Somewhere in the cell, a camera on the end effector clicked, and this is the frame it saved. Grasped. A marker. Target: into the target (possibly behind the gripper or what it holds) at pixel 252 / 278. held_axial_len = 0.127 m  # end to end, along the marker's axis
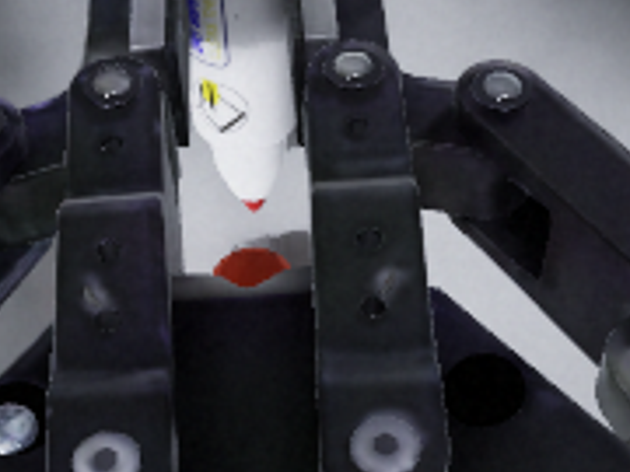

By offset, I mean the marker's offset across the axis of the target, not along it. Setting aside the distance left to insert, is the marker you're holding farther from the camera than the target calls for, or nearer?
Nearer
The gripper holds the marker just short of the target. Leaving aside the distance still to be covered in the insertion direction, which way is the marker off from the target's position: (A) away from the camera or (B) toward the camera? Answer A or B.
B
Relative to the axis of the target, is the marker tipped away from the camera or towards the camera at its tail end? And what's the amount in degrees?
1 deg towards
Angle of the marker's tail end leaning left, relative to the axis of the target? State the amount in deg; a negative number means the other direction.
0
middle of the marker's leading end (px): (255, 210)
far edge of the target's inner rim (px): (249, 251)
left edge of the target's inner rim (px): (216, 281)
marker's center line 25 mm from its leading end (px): (247, 124)
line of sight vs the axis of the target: 36 deg
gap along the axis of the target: 25.7 mm
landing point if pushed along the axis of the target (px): (261, 286)
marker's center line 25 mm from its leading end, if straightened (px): (248, 123)
